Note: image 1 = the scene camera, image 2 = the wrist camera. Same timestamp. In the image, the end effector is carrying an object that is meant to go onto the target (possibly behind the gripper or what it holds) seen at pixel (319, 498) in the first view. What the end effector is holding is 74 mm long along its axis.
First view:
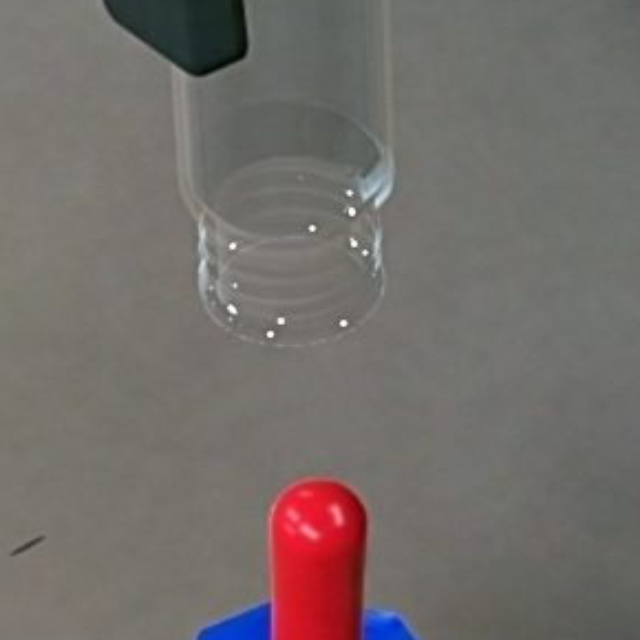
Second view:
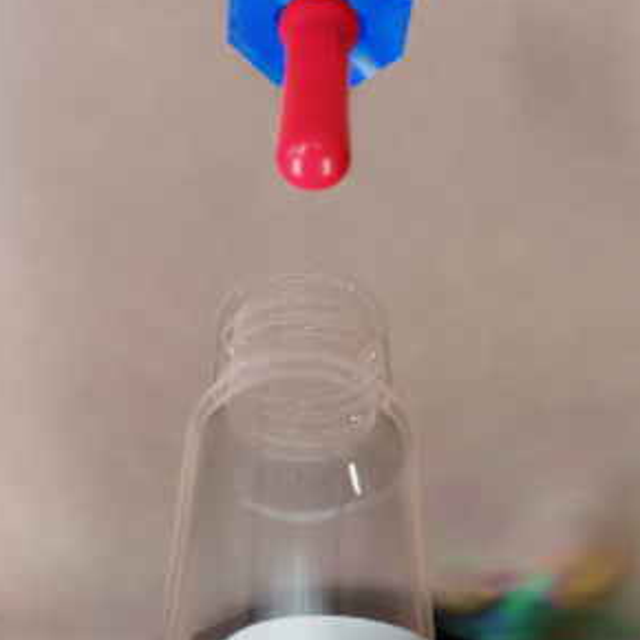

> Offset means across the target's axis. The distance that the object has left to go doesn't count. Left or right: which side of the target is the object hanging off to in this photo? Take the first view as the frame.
left

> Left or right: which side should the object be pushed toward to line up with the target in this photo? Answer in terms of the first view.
right

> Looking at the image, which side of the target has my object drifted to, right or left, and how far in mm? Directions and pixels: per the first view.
Left, 3.6 mm

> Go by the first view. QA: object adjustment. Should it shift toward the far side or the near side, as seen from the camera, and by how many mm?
Near side, 5.0 mm

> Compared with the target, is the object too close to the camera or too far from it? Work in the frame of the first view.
Too far

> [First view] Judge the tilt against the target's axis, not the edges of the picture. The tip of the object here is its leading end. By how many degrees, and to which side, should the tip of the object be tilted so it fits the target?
2.3° to the left

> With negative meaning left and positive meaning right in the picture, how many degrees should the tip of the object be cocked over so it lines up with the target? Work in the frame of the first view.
-2.3°

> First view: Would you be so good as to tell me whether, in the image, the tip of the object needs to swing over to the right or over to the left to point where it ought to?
It needs to swing 2.3° over to the left.

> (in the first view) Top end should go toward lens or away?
toward

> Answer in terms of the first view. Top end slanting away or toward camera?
away
